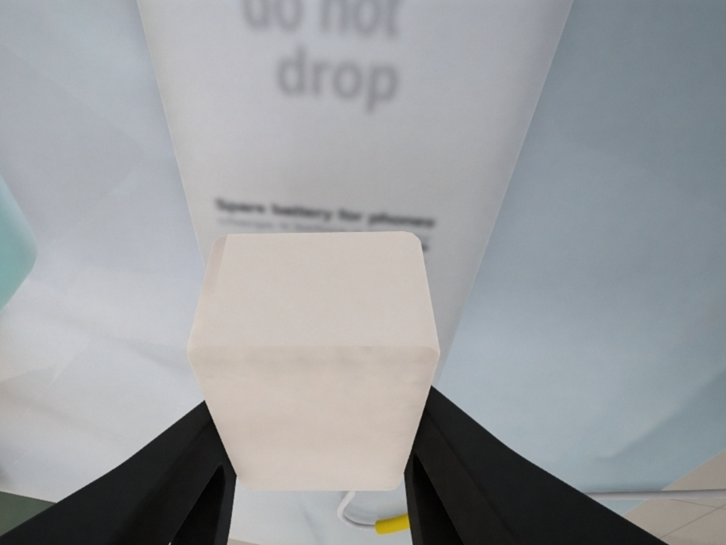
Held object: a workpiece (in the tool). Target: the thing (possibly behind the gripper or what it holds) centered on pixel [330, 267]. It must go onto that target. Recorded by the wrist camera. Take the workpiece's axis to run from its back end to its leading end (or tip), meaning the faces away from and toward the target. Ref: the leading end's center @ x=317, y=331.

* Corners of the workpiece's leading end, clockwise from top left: x=203, y=229, x=421, y=225, x=390, y=397, x=253, y=396
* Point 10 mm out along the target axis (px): x=323, y=297
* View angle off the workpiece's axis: 53°
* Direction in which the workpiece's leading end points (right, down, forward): [0.03, -0.77, 0.63]
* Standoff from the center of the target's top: 20.0 mm
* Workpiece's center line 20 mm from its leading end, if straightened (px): x=297, y=421
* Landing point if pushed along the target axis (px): x=332, y=265
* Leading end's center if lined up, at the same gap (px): x=315, y=333

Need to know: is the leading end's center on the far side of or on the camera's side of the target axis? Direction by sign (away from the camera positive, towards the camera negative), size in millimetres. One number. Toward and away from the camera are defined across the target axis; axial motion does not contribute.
-0.5

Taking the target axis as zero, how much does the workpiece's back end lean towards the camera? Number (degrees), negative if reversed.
-2

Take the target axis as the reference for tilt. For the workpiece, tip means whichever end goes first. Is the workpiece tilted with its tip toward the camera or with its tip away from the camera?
It's tilted 2° with its tip toward the camera.

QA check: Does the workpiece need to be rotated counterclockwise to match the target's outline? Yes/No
No

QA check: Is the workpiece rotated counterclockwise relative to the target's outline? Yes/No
Yes

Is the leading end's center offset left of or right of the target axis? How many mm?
Right, 0.3 mm

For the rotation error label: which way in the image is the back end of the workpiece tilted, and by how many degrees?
Right, 9°

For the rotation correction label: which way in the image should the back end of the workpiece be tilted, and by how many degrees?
Left, 9°

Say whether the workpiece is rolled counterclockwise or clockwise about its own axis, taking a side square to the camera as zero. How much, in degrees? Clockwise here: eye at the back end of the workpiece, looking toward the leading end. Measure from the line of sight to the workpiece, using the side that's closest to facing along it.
Counterclockwise, 3°
